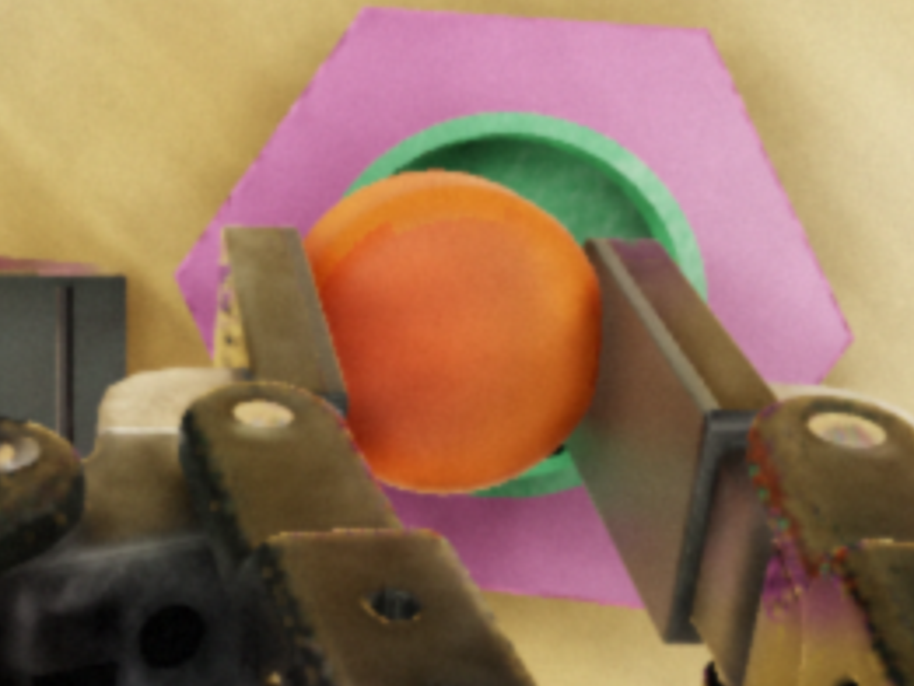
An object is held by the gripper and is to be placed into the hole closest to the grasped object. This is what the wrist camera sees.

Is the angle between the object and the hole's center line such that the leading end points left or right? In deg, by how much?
10° left

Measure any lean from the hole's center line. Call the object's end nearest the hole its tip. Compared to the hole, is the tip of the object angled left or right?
Left.

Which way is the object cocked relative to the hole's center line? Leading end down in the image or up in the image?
Up

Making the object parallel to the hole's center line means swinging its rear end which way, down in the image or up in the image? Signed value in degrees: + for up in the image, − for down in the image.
10

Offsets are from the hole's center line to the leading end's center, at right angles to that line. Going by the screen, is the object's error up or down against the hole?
The error is down on the screen.

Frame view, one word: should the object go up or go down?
up

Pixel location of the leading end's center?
[425, 318]

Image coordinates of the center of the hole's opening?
[503, 305]

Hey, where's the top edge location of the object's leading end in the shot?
[432, 169]

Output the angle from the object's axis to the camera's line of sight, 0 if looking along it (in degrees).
18

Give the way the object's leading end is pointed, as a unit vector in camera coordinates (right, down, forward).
[0.00, -0.22, 0.98]

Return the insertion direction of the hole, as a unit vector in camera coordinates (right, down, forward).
[0.17, -0.04, 0.98]

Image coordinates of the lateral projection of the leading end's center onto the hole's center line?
[511, 309]

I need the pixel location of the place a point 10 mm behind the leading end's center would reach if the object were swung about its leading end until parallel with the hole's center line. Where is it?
[430, 323]

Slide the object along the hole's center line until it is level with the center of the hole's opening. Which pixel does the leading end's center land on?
[421, 314]
